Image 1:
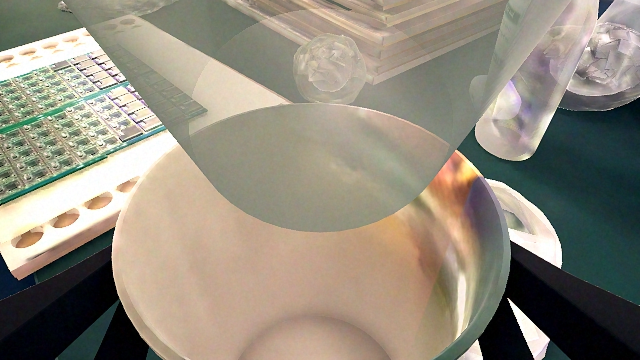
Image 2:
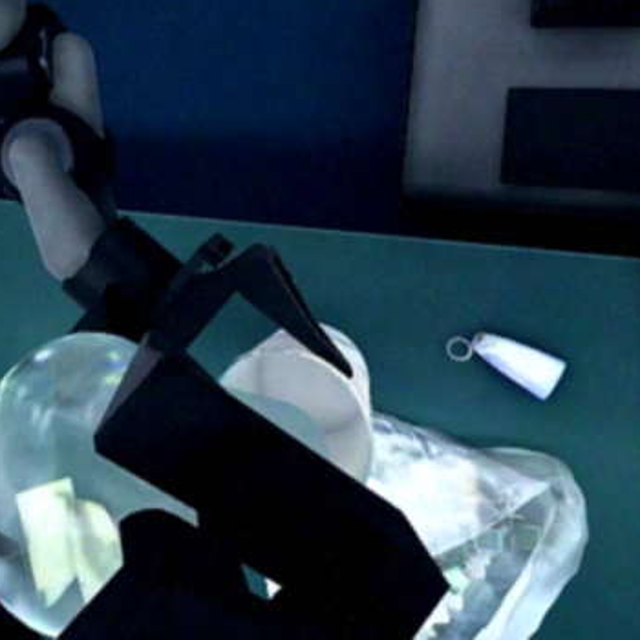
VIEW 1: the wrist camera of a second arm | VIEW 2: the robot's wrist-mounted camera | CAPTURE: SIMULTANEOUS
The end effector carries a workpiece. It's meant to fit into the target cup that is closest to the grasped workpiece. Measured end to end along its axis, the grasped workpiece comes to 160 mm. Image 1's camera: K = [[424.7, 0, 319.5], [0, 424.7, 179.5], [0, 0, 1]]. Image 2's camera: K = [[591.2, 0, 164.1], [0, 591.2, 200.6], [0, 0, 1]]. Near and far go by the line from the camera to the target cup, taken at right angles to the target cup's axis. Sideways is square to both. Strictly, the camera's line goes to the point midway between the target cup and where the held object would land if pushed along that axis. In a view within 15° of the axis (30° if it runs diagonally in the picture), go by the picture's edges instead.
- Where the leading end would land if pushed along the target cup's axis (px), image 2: [285, 441]
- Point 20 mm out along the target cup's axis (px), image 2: [275, 448]
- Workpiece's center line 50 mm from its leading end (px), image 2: [221, 463]
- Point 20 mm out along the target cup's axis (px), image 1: [311, 134]
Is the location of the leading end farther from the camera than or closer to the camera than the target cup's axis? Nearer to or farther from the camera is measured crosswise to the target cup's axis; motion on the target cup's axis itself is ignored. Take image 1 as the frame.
Farther
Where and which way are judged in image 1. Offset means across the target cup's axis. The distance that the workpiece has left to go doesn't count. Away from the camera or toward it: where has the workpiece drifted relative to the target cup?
Away from it
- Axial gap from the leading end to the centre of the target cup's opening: 25 mm
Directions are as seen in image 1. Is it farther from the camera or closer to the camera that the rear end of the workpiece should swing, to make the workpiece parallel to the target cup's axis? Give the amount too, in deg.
Farther, 23.2°
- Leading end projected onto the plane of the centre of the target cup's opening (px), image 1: [320, 195]
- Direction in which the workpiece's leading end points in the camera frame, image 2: [0.59, 0.30, 0.75]
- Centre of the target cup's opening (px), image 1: [312, 204]
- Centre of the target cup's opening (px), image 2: [282, 434]
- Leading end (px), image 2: [277, 459]
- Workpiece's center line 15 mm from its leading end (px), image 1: [319, 54]
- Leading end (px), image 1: [320, 106]
